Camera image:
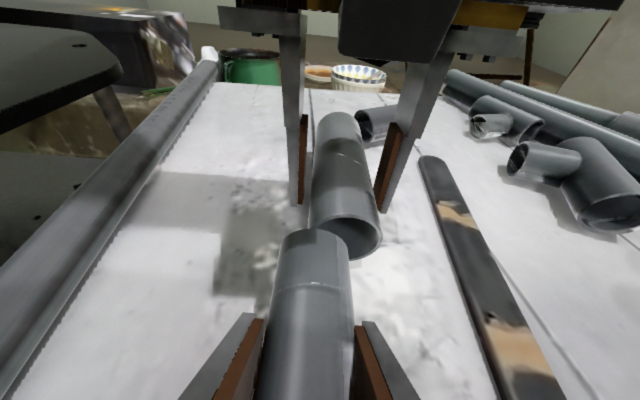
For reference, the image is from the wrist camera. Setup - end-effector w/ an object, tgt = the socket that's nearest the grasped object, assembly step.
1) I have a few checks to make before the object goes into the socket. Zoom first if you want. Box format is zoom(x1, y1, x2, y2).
zoom(220, 120, 500, 400)
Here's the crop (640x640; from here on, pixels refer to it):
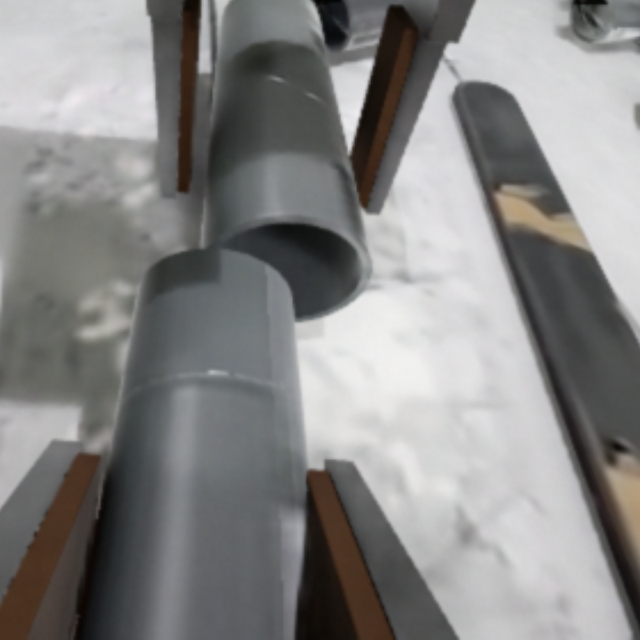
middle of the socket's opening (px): [284, 273]
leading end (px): [214, 301]
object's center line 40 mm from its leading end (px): [194, 576]
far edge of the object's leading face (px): [217, 347]
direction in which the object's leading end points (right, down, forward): [0.04, -0.64, 0.77]
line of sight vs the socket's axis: 52 degrees
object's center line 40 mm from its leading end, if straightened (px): [198, 582]
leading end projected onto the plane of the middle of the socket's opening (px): [217, 257]

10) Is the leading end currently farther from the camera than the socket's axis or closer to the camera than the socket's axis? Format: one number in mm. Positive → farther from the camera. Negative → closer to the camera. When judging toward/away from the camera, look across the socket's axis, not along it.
-4.8

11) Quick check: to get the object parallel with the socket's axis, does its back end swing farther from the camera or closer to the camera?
farther

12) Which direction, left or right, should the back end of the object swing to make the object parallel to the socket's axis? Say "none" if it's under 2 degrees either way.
none
